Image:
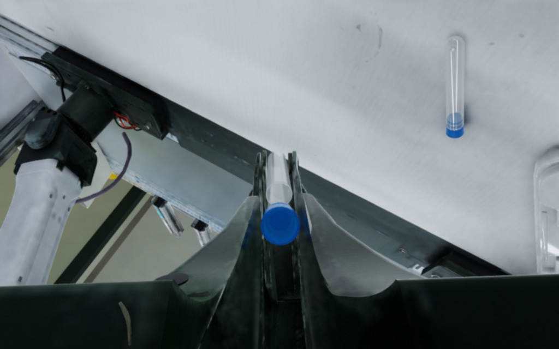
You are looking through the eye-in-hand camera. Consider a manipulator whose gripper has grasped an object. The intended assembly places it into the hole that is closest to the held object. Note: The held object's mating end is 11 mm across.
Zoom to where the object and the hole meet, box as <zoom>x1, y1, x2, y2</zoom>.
<zoom>210, 150, 340, 280</zoom>
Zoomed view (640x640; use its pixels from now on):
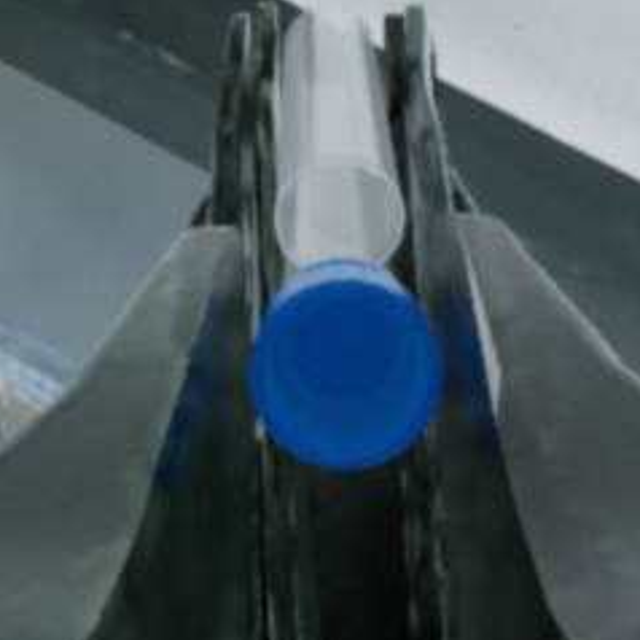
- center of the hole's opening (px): (339, 218)
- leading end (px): (342, 326)
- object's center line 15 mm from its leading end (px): (345, 369)
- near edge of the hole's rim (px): (336, 159)
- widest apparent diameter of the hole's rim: 123 px
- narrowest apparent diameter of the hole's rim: 116 px
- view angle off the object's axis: 11°
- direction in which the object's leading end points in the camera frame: [-0.01, -0.09, 1.00]
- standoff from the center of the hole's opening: 35.2 mm
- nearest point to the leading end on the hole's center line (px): (348, 361)
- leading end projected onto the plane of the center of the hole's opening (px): (334, 189)

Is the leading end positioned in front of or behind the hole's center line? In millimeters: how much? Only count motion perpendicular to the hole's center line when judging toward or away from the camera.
in front, 2.8 mm

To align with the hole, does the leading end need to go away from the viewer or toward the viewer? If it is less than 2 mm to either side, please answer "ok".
away

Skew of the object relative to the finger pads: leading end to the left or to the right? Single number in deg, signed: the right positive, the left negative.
-1

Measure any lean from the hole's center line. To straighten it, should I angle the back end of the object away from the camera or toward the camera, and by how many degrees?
Away from the camera, 10 degrees

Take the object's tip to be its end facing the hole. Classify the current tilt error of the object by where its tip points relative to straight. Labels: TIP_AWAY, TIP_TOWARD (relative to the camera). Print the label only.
TIP_AWAY
